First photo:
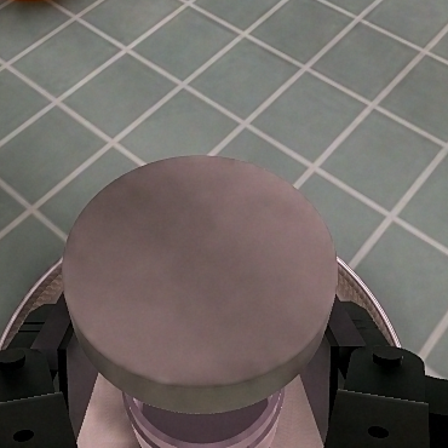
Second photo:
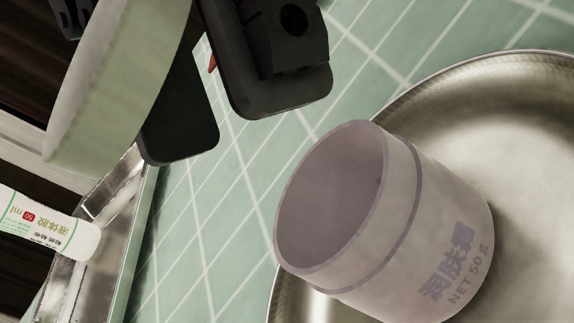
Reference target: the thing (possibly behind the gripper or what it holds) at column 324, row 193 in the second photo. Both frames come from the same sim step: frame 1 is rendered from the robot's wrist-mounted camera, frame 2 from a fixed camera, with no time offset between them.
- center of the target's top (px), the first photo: [202, 364]
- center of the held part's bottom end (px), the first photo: [199, 285]
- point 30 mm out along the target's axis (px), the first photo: [200, 319]
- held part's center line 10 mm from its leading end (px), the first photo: [199, 257]
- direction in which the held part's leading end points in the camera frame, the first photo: [0.01, 0.69, 0.73]
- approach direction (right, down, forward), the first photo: [0.03, 0.61, 0.79]
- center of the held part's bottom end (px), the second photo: [139, 69]
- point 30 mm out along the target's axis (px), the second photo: [231, 141]
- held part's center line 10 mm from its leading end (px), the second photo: [96, 50]
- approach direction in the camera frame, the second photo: [0.78, 0.44, 0.44]
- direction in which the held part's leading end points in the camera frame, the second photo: [0.81, 0.35, 0.46]
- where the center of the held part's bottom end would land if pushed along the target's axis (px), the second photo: [328, 178]
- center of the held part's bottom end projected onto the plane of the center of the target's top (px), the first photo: [203, 380]
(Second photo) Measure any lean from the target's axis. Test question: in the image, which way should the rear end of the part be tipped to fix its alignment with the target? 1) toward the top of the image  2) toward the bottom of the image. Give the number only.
1
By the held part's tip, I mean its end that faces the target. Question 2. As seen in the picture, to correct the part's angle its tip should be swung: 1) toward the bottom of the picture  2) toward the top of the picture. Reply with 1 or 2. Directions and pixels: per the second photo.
1
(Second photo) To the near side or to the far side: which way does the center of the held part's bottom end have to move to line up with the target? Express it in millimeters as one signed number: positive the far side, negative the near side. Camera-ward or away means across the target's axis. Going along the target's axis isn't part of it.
-2.1
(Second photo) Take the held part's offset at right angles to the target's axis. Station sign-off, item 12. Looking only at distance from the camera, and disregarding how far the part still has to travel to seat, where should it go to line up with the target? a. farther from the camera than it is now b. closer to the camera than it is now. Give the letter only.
b
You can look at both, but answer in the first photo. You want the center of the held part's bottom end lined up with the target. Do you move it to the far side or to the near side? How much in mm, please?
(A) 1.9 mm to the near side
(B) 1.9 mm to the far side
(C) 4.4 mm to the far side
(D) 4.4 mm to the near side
C
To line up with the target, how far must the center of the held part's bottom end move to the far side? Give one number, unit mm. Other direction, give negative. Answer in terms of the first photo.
4.4
